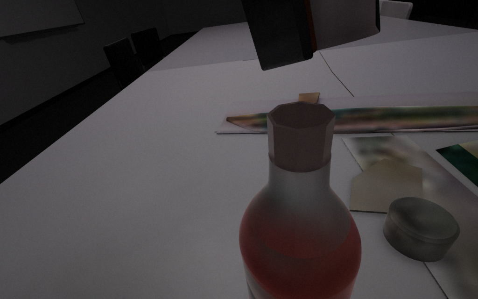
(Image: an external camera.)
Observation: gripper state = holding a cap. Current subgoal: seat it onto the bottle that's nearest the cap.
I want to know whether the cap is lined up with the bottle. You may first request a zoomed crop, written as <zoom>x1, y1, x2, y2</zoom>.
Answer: <zoom>220, 0, 440, 220</zoom>
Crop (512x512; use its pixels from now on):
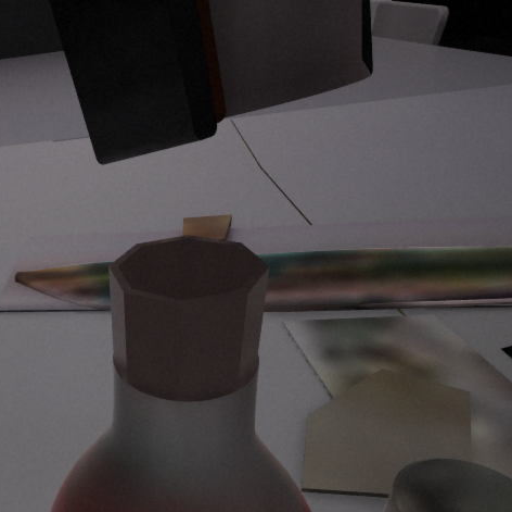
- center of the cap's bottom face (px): (236, 105)
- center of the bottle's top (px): (186, 266)
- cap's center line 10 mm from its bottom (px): (229, 23)
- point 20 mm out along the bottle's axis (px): (190, 133)
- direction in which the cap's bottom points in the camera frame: [0.24, 0.89, 0.39]
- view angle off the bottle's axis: 64 deg
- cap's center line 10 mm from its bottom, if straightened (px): (243, 20)
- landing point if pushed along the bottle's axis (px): (224, 254)

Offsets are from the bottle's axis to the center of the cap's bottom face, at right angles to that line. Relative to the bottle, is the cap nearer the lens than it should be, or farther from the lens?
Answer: Farther

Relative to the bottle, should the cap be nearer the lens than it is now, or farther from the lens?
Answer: Nearer

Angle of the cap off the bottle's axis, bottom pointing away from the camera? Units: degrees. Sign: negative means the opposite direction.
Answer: -8

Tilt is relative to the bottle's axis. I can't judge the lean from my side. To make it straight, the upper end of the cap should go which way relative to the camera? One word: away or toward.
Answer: toward

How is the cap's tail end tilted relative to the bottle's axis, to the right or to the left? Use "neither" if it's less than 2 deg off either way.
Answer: left

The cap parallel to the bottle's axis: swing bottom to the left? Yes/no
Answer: yes
